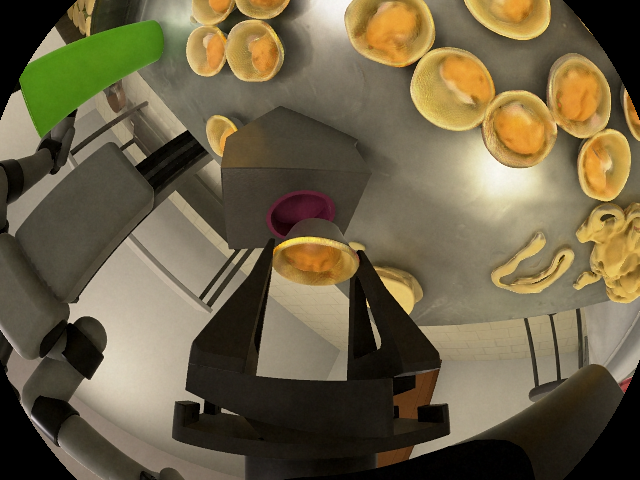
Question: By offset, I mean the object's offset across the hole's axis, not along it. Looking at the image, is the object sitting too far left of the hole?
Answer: No
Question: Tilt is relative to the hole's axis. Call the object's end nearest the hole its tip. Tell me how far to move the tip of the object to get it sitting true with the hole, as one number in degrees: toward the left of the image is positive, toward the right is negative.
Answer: 13°
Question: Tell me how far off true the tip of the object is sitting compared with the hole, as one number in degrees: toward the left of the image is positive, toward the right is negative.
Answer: -13°
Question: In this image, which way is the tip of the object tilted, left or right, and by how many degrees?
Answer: Right, 13 degrees
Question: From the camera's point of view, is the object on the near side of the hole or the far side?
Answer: The near side.
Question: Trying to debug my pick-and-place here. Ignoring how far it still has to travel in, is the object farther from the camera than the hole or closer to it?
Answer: Closer
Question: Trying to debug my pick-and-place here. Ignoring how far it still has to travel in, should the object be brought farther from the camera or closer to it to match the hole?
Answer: Farther
